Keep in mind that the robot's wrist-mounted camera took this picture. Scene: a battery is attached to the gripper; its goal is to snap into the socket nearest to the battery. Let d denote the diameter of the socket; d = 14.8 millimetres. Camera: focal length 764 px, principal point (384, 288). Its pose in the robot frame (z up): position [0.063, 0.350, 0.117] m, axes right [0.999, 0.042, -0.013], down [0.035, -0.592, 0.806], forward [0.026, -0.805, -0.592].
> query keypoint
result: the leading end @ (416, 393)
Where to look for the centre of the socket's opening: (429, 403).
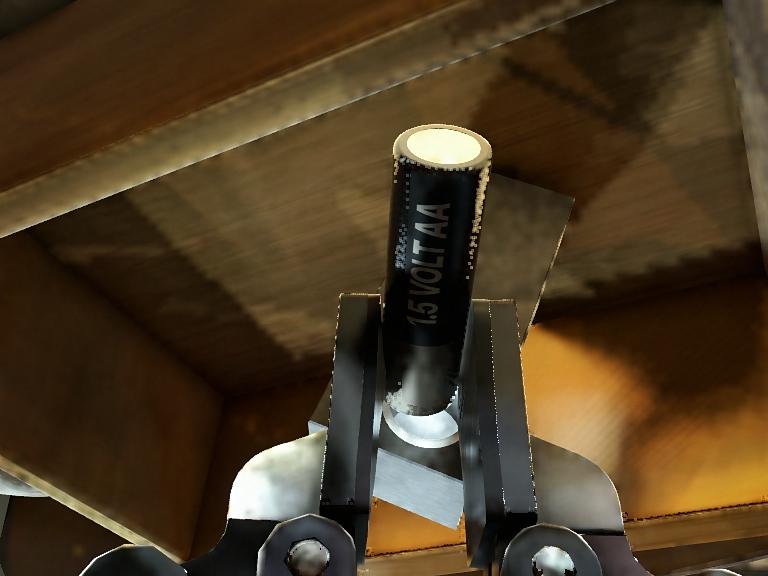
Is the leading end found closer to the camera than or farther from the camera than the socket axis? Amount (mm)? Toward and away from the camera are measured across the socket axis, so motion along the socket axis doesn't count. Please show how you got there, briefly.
Leading end at (416, 393), socket at (429, 403)
Gap along the axis ≈ 3.8 mm
Pushed straight in, it lands at (415, 403)
Its miss has a component of 2.1 px closer to the camera
Scale that way ≈ 4.8 px/mm
Offset = 2.1 / 4.8 = 0.4 mm
Answer: 0.4 mm closer
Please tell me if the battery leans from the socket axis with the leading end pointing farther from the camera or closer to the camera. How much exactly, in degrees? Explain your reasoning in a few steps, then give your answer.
If it were straight, the battery would be seen about 29° from end-on
It's seen about 43° from end-on
Its tail end leans 43 - 29 = 14° farther from the camera, so its leading end points closer to the camera
Answer: 14° closer
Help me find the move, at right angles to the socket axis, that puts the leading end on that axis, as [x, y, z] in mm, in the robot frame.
[2.6, 0.0, -0.1]
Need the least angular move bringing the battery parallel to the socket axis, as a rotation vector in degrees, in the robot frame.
[15, 0, 1]
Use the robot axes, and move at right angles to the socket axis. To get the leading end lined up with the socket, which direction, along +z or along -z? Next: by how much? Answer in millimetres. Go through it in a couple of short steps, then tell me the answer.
Move right ≈ 2.6 mm, along [0.99, 0.01, 0.14]
Move farther from the camera ≈ 0.4 mm, along [0.14, 0.00, -0.99]
z: 2.6 × 0.14 + 0.4 × -0.99 = 0.0 mm
Answer: 0.0 mm
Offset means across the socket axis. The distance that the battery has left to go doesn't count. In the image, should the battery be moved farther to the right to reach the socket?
Yes
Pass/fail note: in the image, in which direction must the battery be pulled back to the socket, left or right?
Right
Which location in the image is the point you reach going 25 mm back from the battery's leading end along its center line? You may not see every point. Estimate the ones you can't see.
(428, 286)
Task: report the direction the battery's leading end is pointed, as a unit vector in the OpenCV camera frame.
[-0.05, 0.78, 0.63]
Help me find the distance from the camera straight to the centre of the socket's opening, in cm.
14.4 cm
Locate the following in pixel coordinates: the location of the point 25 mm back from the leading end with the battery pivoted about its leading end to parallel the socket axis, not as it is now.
(426, 316)
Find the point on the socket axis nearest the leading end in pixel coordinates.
(431, 393)
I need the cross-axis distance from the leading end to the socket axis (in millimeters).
2.6
